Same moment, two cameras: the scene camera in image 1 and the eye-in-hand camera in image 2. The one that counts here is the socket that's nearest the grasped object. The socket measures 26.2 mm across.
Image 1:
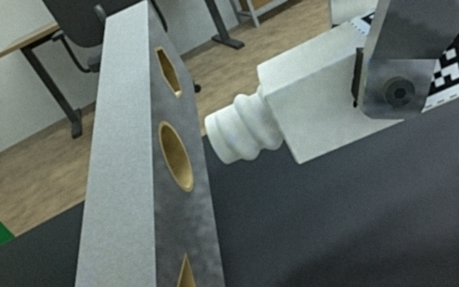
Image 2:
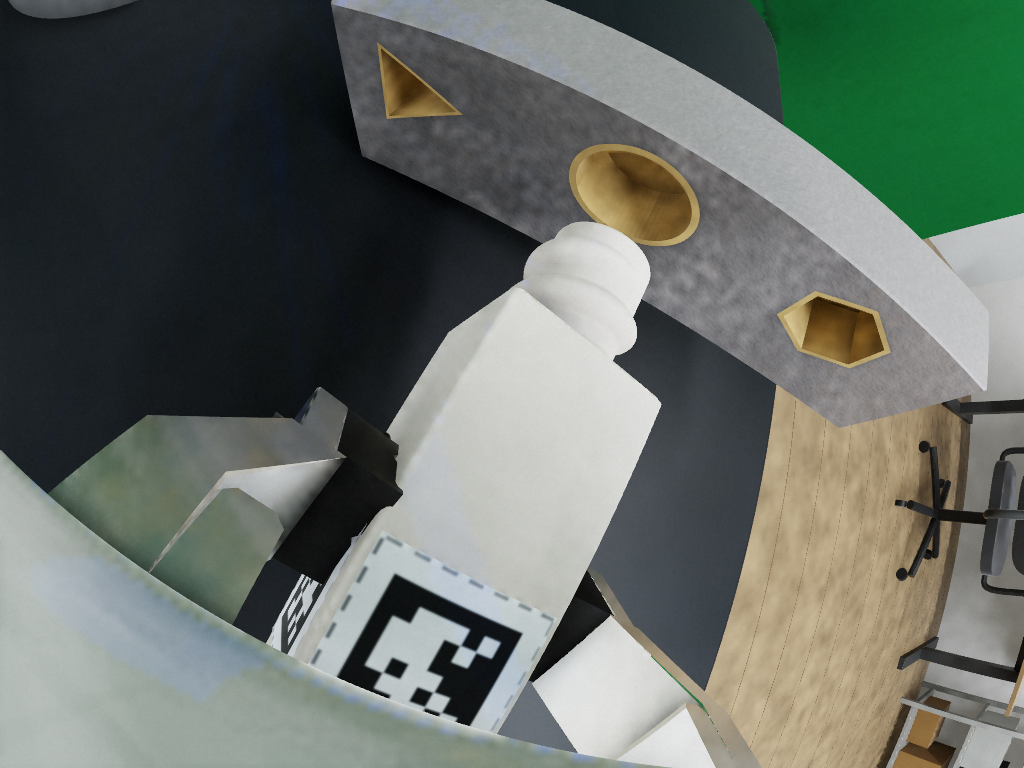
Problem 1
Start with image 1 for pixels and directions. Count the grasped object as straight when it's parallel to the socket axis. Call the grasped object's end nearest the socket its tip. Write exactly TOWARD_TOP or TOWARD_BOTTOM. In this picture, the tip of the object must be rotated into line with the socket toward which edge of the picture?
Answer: TOWARD_TOP

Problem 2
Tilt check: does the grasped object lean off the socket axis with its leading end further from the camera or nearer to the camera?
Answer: Further

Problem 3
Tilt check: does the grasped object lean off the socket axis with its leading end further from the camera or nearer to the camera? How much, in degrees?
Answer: Further, 4 degrees

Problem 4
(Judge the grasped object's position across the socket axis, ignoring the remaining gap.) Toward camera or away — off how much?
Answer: 0.6 mm away from the camera.

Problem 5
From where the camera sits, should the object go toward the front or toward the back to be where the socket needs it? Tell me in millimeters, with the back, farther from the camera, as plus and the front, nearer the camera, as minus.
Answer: -0.6 mm

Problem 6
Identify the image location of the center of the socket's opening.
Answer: (176, 156)

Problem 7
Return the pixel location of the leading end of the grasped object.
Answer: (216, 140)

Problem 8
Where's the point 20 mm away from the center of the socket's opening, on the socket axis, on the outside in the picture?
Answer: (223, 137)

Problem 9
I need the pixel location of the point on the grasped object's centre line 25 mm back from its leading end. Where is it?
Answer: (276, 113)

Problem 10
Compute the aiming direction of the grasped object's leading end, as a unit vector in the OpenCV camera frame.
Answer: [-0.89, 0.40, 0.22]

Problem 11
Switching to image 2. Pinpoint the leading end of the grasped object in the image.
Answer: (602, 258)

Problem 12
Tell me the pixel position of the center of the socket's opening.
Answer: (632, 198)

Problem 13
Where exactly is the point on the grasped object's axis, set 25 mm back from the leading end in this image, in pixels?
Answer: (547, 362)

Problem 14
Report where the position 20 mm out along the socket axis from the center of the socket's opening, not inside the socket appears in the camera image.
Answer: (595, 268)

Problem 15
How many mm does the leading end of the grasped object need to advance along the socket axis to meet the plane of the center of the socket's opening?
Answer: 16.9 mm

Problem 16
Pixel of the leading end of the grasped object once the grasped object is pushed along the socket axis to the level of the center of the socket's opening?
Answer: (633, 200)

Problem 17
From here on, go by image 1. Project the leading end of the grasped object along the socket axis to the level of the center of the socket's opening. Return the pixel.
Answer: (177, 155)
